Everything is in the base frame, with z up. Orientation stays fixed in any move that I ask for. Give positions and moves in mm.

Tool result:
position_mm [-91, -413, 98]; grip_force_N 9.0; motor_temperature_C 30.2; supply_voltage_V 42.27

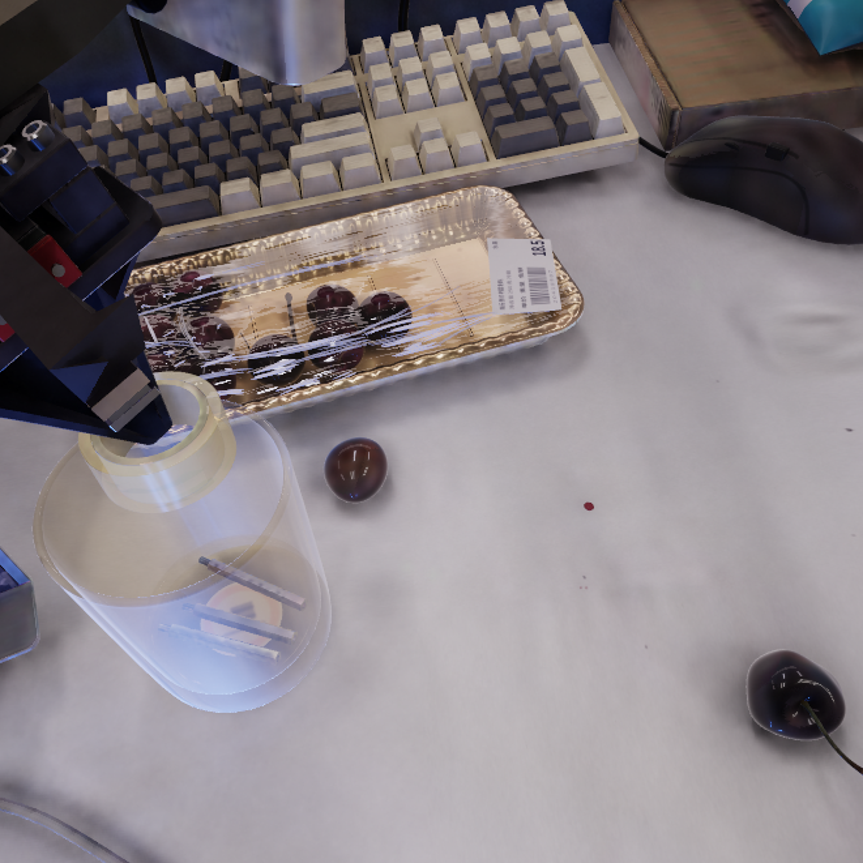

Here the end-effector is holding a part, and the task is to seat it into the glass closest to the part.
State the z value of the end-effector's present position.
98
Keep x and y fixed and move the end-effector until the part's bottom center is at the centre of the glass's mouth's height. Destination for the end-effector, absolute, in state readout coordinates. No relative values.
[-91, -413, 94]
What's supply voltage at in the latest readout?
42.27 V
